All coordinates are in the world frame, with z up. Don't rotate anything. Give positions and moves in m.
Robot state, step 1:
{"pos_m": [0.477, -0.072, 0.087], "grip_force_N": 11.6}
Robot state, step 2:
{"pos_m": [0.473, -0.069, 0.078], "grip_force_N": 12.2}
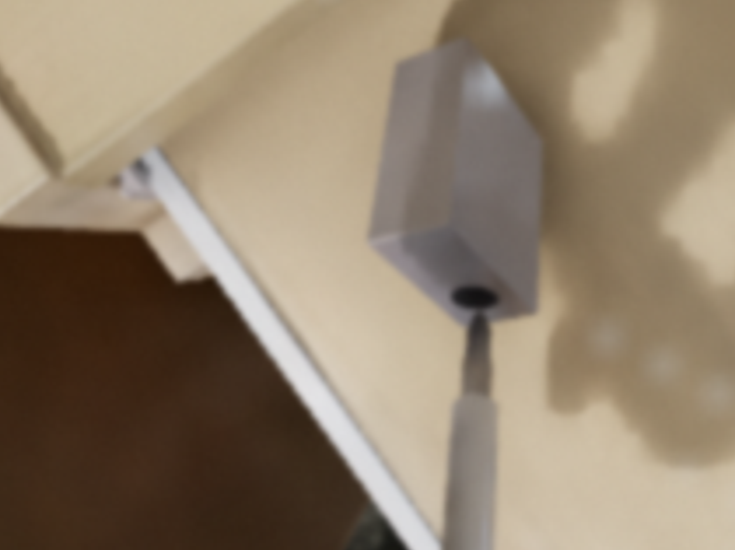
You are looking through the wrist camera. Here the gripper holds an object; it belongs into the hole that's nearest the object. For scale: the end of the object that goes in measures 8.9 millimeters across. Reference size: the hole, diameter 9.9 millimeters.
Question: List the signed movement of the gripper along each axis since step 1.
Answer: [-0.004, 0.003, -0.009]
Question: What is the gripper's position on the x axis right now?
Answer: 0.473
